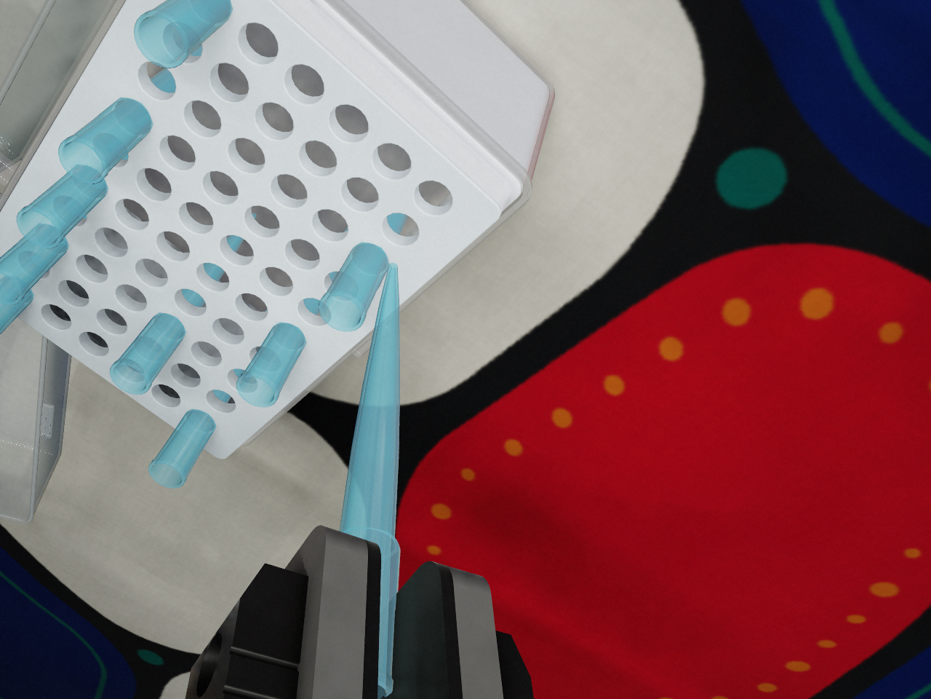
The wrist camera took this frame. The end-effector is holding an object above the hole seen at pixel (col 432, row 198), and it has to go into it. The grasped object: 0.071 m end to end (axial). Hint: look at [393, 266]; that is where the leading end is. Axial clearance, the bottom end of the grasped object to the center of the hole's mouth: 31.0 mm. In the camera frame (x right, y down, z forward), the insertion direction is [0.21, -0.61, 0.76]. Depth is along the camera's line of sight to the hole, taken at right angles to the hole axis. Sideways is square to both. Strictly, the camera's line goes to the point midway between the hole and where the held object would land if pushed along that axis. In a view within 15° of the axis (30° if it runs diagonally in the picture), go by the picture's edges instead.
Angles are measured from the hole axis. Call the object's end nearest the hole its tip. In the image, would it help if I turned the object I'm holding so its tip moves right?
Yes
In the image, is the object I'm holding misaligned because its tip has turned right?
No
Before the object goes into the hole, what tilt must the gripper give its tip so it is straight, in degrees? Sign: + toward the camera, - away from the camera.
-3.6°
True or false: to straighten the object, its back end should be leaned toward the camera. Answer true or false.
true
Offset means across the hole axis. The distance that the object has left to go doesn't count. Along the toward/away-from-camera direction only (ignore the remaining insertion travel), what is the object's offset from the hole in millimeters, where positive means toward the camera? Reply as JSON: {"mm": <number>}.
{"mm": 4.7}
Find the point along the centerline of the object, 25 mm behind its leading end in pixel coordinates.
[381, 381]
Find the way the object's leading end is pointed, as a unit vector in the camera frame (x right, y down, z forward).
[0.01, -0.74, 0.67]
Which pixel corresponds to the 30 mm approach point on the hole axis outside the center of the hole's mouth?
[391, 285]
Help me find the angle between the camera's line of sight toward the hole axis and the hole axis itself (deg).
32.5
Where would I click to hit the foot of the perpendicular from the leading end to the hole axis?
[389, 289]
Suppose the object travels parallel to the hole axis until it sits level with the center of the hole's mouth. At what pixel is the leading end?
[436, 177]
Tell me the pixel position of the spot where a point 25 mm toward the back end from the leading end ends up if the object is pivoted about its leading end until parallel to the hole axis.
[346, 360]
